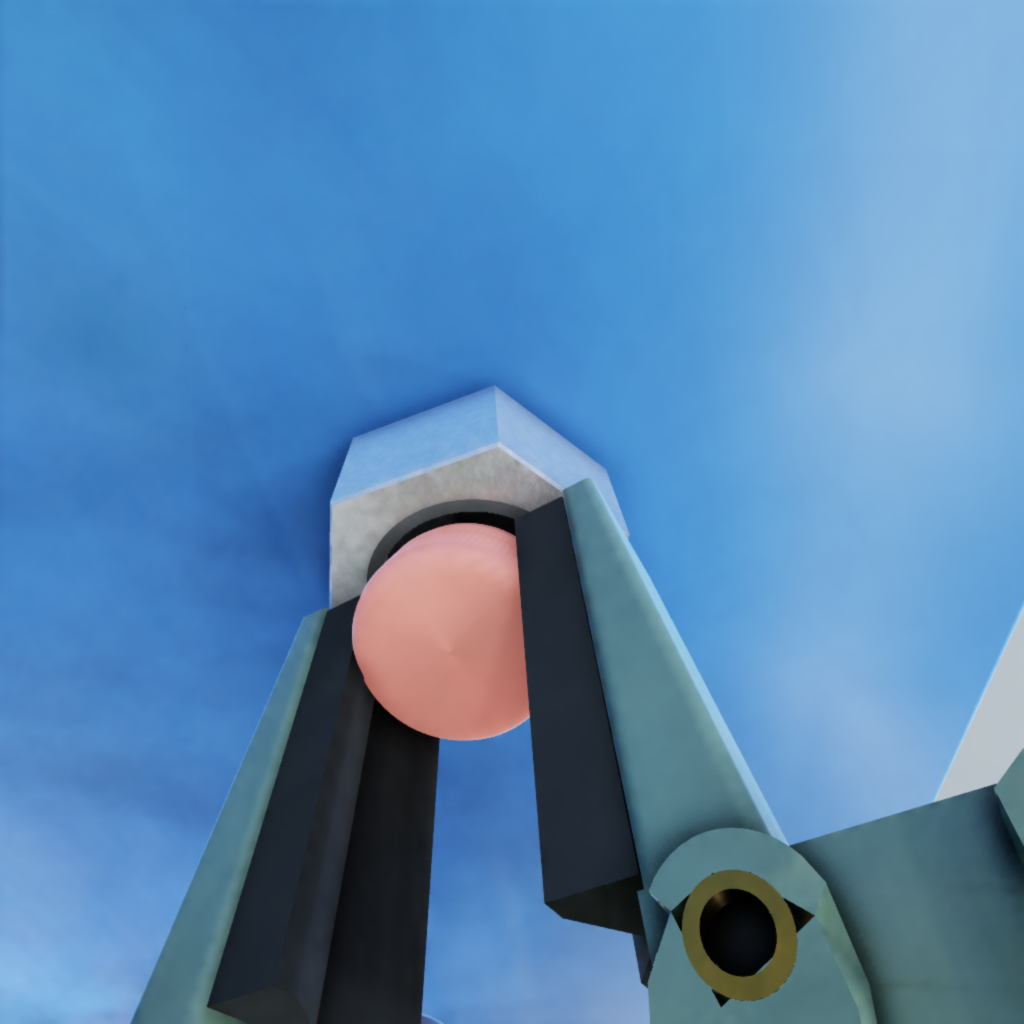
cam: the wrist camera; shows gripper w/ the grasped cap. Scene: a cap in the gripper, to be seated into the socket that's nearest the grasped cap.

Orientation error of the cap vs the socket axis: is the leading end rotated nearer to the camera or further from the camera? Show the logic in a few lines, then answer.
Leading end at (473, 608)
10 mm back along its center line: (458, 636)
If it were straight, that would be at (472, 657)
The difference has a component of 17.2 px nearer to the camera
At about 5.13 px/mm, that's 17.2 / 5.13 = 3.4 mm
Its rear end leans asin(3.4 / 10) = 20° that way, so its leading end points further from the camera
Final answer: further
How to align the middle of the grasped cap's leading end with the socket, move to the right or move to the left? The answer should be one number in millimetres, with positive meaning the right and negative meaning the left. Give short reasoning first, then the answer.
Leading end at (473, 608), socket at (473, 587)
Gap along the axis ≈ 7.2 mm
Pushed straight in, it lands at (473, 577)
Its miss has a component of 0.3 px to the left
Scale that way ≈ 6.14 px/mm
Offset = 0.3 / 6.14 = 0.0 mm
Final answer: 0.0
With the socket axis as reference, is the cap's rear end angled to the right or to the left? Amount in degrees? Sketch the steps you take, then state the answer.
Leading end at (473, 608)
10 mm back along its center line: (458, 636)
If it were straight, that would be at (472, 657)
The difference has a component of 14.1 px to the left
At about 7.29 px/mm, that's 14.1 / 7.29 = 1.9 mm
Its rear end leans asin(1.9 / 10) = 11° that way, so its leading end points to the right
Final answer: left, 11°
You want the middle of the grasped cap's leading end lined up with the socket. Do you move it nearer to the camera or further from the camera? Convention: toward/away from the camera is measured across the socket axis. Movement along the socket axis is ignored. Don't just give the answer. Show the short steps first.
Leading end at (473, 608), socket at (473, 587)
Gap along the axis ≈ 7.2 mm
Pushed straight in, it lands at (473, 577)
Its miss has a component of 9.8 px nearer to the camera
Scale that way ≈ 4.69 px/mm
Offset = 9.8 / 4.69 = 2.1 mm
Final answer: further
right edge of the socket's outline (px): (563, 586)
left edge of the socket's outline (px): (381, 587)
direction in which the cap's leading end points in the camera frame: [0.13, -0.24, 0.96]
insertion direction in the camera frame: [-0.05, -0.56, 0.83]
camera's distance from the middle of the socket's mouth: 10.0 cm
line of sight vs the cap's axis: 25°
